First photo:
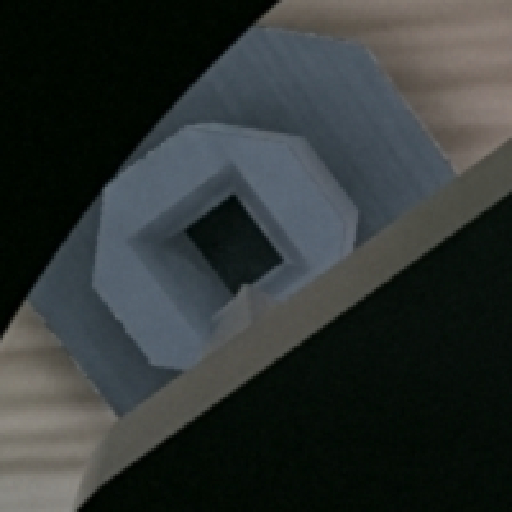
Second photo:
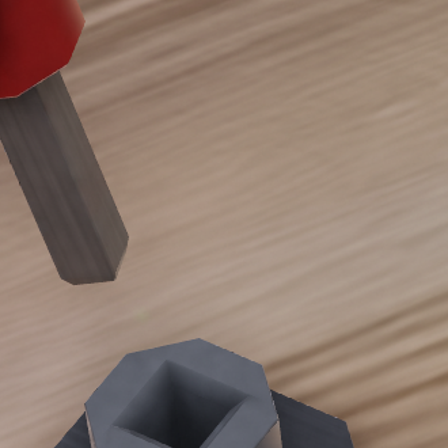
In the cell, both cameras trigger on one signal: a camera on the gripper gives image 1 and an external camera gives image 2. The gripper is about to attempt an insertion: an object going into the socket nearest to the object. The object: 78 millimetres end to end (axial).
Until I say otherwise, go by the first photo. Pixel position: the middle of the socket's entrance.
[219, 254]
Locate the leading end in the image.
[259, 331]
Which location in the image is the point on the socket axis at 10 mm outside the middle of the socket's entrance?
[205, 263]
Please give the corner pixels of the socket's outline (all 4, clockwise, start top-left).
[133, 241], [231, 169], [304, 267], [207, 339]
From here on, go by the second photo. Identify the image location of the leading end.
[99, 269]
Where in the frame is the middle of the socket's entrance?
[180, 410]
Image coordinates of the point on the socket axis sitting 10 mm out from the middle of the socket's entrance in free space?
[173, 359]
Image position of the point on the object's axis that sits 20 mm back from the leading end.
[47, 146]
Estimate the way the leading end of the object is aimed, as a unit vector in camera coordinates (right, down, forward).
[0.33, 0.75, 0.58]
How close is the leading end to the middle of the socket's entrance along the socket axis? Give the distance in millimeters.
25.7 mm
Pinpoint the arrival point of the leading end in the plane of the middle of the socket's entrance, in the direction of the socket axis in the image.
[121, 403]
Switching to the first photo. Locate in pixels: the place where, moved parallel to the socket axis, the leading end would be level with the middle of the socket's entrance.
[287, 299]
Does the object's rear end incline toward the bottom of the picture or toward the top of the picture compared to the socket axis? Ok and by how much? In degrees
13 degrees down
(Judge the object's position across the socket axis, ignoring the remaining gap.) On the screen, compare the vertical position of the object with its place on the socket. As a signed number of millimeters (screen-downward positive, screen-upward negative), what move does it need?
-4.4 mm
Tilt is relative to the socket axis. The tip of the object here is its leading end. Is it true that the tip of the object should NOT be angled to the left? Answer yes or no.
yes
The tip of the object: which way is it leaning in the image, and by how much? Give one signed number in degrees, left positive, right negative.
9°
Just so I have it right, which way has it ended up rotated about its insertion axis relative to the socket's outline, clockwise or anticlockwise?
Anticlockwise
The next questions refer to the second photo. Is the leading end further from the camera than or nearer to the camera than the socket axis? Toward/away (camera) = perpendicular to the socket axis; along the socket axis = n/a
further
